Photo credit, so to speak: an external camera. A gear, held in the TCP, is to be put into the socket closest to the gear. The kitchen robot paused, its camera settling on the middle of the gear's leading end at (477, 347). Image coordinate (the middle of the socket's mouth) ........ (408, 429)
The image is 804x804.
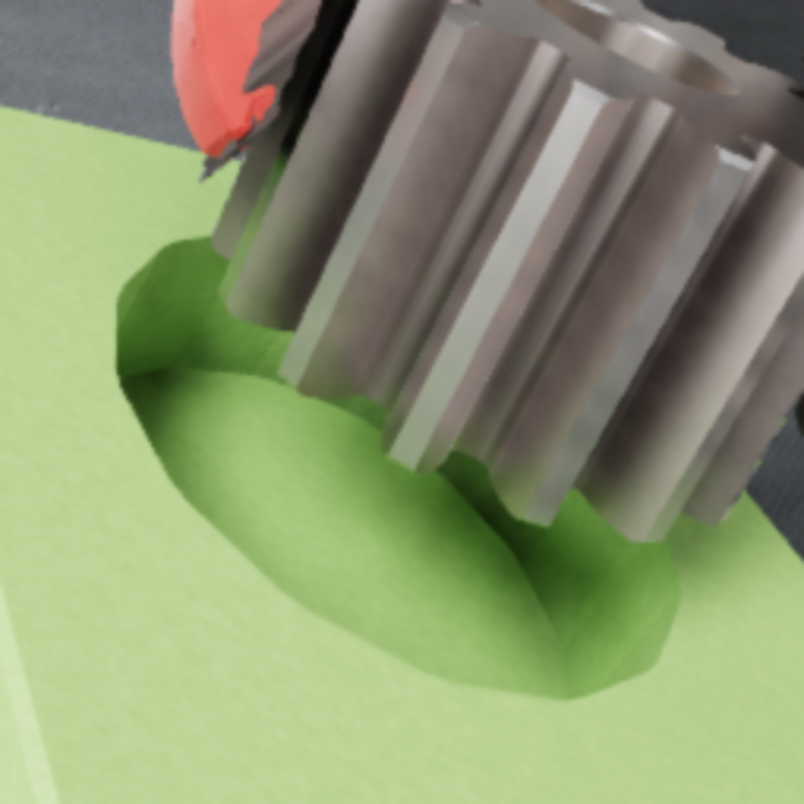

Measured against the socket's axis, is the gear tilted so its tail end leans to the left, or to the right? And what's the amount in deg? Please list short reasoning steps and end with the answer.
Leading end at (477, 347)
20 mm back along its center line: (598, 111)
If it were straight, that would be at (623, 128)
The difference has a component of 30.5 px to the left
At about 14.54 px/mm, that's 30.5 / 14.54 = 2.1 mm
Its tail end leans asin(2.1 / 20) = 6° that way, so its leading end points to the right
=> 6 degrees left
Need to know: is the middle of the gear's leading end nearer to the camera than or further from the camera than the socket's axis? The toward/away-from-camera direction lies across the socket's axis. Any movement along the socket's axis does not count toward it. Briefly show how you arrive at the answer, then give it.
Leading end at (477, 347), socket at (408, 429)
Gap along the axis ≈ 7.7 mm
Pushed straight in, it lands at (425, 423)
Its miss has a component of 15.0 px further from the camera
Scale that way ≈ 6.65 px/mm
Offset = 15.0 / 6.65 = 2.3 mm
=> Further
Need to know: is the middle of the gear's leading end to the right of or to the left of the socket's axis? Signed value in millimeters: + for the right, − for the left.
0.8
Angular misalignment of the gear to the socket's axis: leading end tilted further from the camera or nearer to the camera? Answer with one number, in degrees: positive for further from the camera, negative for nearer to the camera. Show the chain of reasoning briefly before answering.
If it were straight, the gear would be seen about 64° from end-on
It's seen about 66° from end-on
Its tail end leans 66 - 64 = 2° further from the camera, so its leading end points nearer to the camera
=> -2
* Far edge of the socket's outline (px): (482, 320)
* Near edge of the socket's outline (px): (293, 599)
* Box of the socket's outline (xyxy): [116, 231, 675, 699]
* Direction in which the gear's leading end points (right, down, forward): [-0.40, 0.86, 0.31]
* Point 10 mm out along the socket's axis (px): (476, 328)
